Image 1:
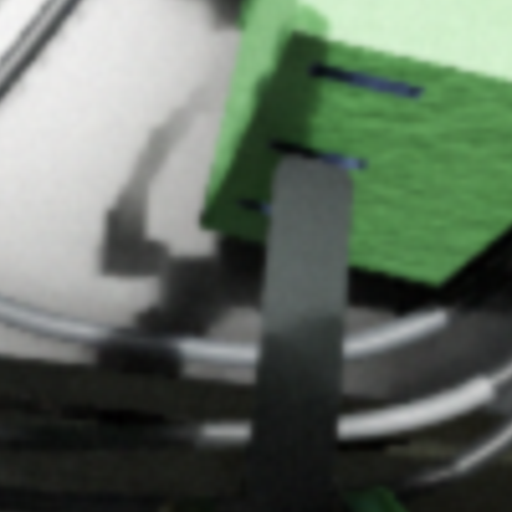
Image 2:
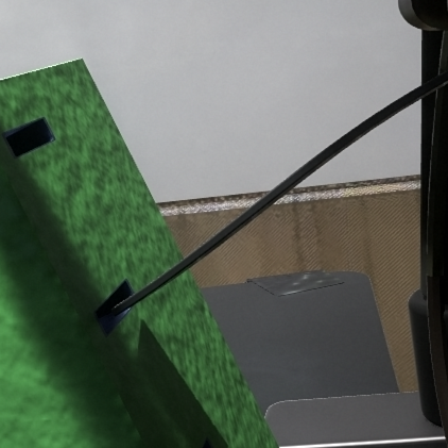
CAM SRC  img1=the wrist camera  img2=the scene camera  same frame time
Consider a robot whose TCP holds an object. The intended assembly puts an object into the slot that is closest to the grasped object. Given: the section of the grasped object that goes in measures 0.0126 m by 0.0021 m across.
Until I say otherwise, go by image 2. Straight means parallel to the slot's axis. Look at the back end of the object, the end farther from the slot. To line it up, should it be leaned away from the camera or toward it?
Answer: Toward it
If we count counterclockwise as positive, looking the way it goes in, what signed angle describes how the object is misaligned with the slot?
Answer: -8°
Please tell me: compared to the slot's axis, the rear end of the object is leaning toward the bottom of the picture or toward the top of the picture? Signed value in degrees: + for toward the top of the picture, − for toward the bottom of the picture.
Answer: +9
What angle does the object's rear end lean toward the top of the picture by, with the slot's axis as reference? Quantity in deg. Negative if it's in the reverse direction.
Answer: +9
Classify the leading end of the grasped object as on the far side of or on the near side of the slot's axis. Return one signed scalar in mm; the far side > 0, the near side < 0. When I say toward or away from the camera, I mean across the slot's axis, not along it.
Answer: +0.3
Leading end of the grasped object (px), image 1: (316, 161)
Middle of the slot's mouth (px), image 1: (317, 155)
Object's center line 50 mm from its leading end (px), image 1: (286, 466)
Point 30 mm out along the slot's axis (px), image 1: (278, 337)
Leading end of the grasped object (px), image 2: (124, 306)
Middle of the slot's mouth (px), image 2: (116, 306)
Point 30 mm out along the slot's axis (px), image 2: (307, 219)
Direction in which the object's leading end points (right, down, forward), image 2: [-0.81, 0.56, 0.14]
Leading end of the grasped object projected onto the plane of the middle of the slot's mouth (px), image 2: (118, 309)
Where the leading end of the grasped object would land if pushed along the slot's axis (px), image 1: (317, 156)
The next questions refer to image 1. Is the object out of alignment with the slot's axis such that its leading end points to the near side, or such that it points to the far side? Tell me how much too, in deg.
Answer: Far side, 8°
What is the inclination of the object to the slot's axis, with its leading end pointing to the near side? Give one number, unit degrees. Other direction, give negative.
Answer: -8
